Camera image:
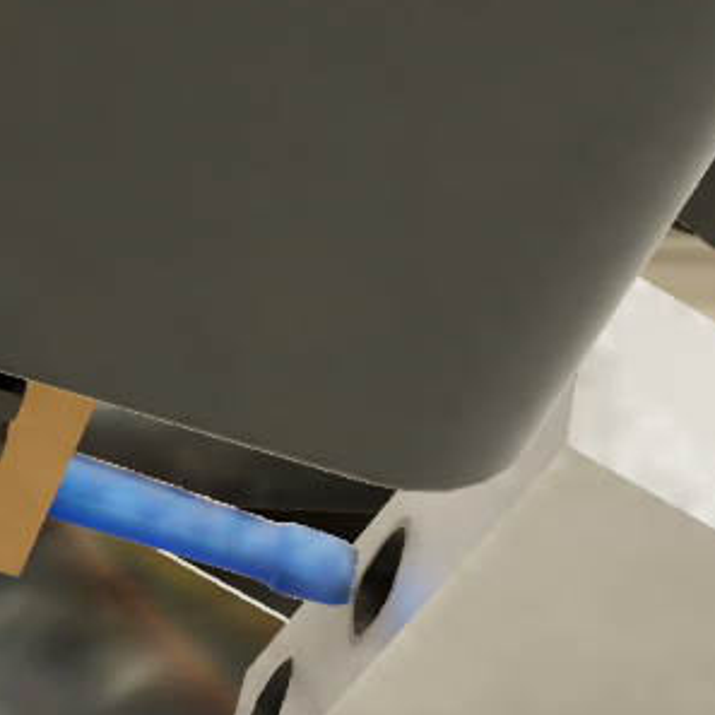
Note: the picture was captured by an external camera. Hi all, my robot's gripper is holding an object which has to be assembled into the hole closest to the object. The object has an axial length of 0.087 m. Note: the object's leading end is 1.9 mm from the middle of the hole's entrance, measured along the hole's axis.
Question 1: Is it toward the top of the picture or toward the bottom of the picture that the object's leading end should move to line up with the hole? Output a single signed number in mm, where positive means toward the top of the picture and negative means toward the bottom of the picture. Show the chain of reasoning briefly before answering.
Leading end at x=358, y=578, hole at x=377, y=583
Gap along the axis ≈ 1.9 mm
Pushed straight in, it lands at x=374, y=587
Its miss has a component of 5.0 px toward the bottom of the picture
Scale that way ≈ 10.22 px/mm
Offset = 5.0 / 10.22 = 0.5 mm
Answer: 0.5
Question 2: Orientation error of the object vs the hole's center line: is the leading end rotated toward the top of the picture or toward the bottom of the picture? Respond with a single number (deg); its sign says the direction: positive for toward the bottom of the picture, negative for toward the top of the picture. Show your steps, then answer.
Leading end at x=358, y=578
20 mm back along its center line: x=164, y=520
If it were straight, that would be at x=178, y=482
The difference has a component of 39.5 px toward the bottom of the picture
At about 10.51 px/mm, that's 39.5 / 10.51 = 3.8 mm
Its rear end leans asin(3.8 / 20) = 11° that way, so its leading end points toward the top of the picture
Answer: -11
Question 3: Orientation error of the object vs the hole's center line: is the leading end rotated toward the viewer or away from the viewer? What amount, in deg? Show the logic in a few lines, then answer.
If it were straight, the object would be seen about 76° from end-on
It's seen about 74° from end-on
Its rear end leans 76 - 74 = 2° toward the viewer, so its leading end points away from the viewer
Answer: Away, 2°
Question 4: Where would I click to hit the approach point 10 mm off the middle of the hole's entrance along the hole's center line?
x=288, y=536
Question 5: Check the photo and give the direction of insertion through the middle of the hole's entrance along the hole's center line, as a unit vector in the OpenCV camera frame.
[0.85, 0.45, 0.28]
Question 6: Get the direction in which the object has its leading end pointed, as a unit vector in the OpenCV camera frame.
[0.91, 0.27, 0.31]
